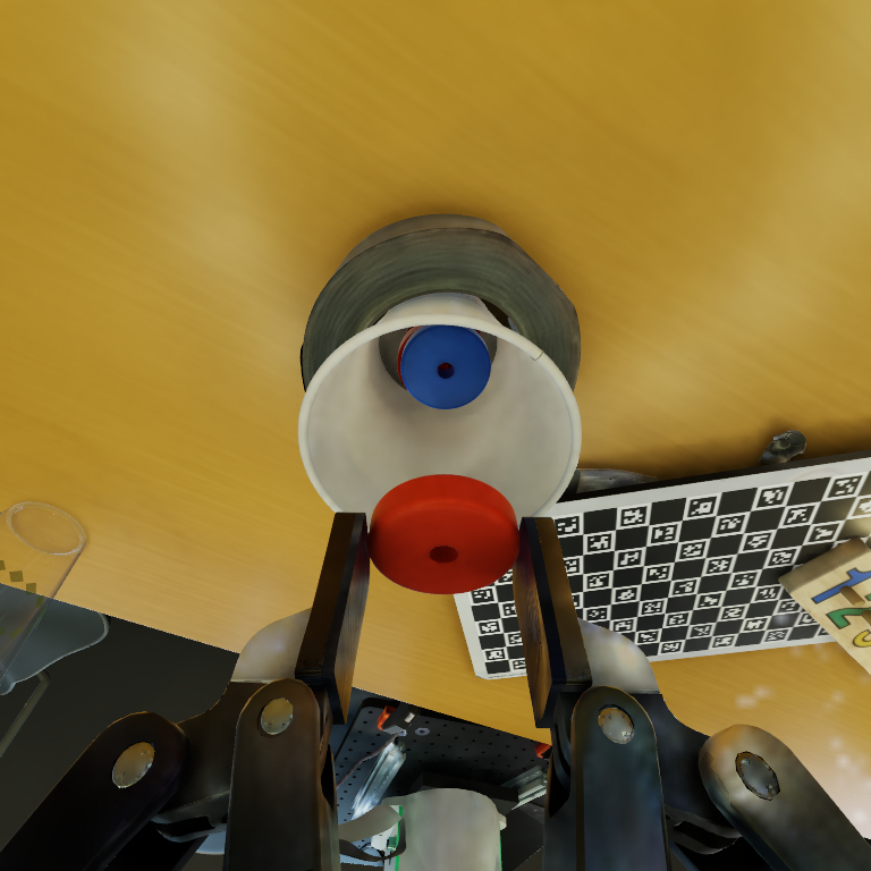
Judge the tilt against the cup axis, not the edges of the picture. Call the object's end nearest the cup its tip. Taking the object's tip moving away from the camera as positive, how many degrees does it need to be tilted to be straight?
8°
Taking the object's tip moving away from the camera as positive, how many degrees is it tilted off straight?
-8°
